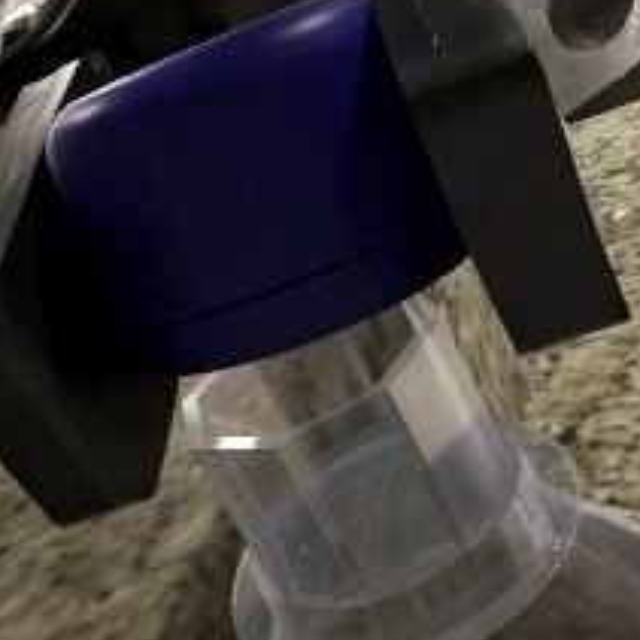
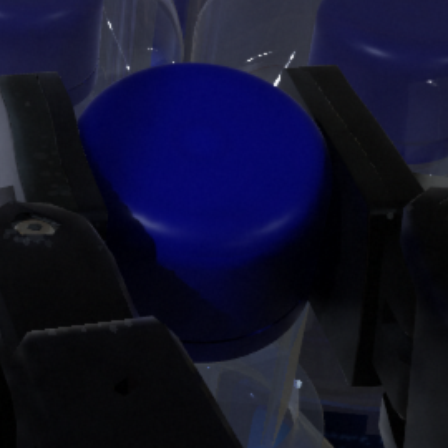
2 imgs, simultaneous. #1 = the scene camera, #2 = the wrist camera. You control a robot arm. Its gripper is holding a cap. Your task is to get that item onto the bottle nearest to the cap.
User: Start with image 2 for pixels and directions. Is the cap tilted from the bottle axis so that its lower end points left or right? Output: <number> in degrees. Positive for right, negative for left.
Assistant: 1

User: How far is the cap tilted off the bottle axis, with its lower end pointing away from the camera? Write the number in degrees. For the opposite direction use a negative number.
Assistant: 9

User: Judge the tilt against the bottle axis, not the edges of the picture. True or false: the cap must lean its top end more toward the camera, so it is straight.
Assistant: False

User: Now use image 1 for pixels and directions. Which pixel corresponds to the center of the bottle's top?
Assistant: (304, 361)

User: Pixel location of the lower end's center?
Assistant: (308, 292)

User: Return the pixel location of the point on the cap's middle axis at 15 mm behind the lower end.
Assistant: (236, 115)

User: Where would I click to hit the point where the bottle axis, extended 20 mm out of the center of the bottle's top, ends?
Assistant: (189, 149)

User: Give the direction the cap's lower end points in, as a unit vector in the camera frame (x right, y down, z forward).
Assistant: [0.38, 0.90, 0.20]

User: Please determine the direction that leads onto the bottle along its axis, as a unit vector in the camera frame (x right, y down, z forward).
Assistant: [0.46, 0.83, 0.32]

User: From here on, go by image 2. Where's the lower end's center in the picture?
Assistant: (187, 259)

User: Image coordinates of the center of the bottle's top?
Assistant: (210, 297)

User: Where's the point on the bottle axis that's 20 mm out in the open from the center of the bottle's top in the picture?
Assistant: (229, 167)

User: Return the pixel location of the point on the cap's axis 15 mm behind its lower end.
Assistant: (197, 174)

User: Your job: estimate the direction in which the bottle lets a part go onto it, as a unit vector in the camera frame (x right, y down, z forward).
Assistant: [-0.04, 0.85, 0.53]

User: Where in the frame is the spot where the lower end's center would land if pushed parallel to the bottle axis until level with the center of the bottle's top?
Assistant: (182, 294)

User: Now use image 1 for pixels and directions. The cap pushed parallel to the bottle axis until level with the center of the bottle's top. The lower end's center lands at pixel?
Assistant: (339, 351)

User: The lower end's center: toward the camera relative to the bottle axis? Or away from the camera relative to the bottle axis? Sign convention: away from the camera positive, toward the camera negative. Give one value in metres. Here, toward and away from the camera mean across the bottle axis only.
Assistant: -0.001
